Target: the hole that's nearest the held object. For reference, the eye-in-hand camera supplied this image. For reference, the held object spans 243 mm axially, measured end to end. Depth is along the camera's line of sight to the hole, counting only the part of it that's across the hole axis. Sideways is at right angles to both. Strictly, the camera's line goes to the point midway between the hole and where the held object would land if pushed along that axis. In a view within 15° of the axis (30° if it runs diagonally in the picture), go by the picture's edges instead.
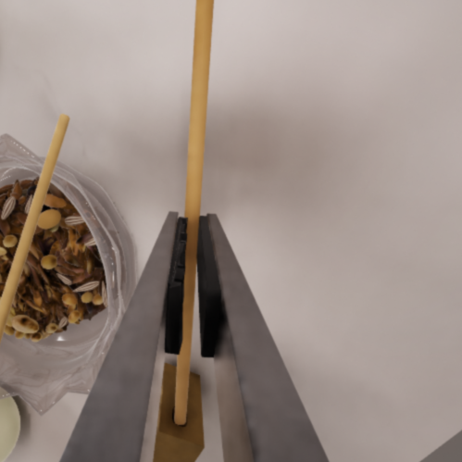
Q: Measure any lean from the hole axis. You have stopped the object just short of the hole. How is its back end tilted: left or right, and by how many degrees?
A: Left, 16°
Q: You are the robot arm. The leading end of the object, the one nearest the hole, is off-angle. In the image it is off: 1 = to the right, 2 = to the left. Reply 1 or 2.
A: 1
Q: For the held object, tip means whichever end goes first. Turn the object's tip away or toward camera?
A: toward
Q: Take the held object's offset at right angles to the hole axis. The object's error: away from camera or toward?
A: Toward the camera.
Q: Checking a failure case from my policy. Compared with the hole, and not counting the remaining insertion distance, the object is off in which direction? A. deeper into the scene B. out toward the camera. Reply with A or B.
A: B
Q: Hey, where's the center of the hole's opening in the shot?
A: (179, 416)
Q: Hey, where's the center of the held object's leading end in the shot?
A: (180, 418)
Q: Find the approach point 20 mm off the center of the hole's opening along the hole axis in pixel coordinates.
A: (193, 393)
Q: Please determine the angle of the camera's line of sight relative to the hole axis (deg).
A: 40
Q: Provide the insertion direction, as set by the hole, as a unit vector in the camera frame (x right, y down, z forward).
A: [-0.42, 0.88, 0.23]
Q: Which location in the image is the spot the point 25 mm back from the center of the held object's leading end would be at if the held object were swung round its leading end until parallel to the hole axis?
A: (198, 389)
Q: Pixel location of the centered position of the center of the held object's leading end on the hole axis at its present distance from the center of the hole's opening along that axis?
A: (181, 414)
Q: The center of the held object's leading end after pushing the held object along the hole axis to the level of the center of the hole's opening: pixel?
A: (178, 420)
